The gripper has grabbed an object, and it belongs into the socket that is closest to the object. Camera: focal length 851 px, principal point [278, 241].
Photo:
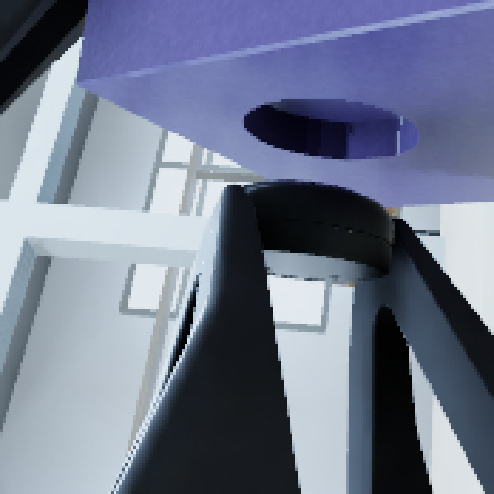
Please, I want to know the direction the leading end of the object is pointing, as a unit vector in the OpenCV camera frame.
[0.12, -0.98, 0.18]

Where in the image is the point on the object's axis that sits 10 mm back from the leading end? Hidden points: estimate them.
[301, 252]

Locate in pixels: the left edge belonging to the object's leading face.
[232, 186]

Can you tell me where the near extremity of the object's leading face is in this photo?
[309, 174]

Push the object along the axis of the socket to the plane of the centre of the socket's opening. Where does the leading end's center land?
[315, 124]

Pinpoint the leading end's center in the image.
[308, 194]

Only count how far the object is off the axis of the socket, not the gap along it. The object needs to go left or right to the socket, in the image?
Right

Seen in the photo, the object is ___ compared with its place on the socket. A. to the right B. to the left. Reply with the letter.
B

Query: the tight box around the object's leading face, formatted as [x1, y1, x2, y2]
[232, 172, 385, 213]

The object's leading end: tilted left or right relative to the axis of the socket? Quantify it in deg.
0.8 degrees right

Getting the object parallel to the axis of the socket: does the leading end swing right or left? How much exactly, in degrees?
0.8 degrees left
